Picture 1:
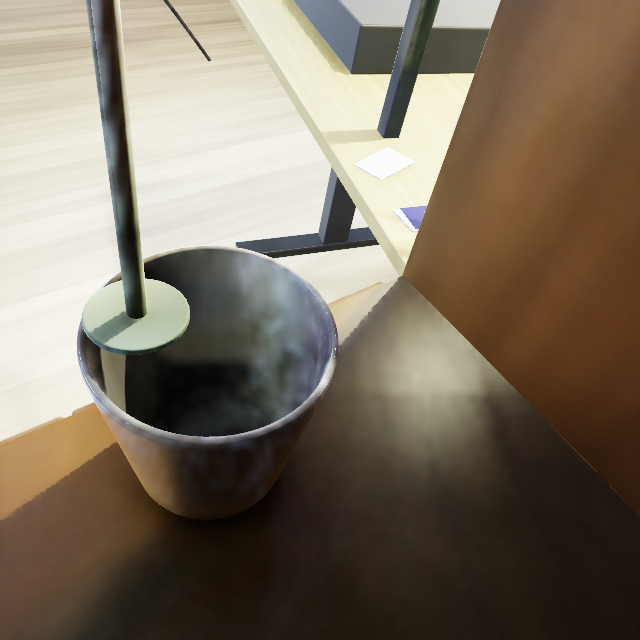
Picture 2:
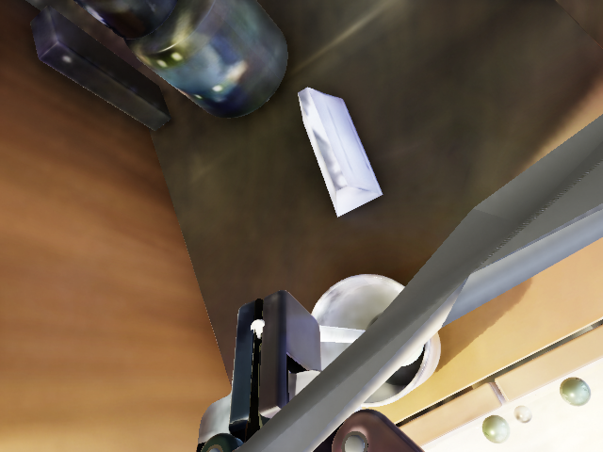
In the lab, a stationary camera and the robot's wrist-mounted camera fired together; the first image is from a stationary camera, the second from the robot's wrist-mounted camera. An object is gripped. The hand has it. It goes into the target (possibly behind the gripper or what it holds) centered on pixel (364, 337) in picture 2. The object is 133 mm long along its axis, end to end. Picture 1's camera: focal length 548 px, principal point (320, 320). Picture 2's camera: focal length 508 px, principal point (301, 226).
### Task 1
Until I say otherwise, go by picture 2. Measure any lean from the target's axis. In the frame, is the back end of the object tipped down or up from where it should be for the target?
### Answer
down

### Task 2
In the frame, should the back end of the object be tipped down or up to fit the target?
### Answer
up

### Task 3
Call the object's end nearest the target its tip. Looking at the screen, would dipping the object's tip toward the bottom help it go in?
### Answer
Yes

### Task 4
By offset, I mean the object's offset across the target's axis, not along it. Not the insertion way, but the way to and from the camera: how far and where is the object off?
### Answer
19 mm too close to the camera

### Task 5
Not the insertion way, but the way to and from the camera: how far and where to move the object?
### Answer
19 mm farther from the camera

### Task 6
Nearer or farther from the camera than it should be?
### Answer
nearer
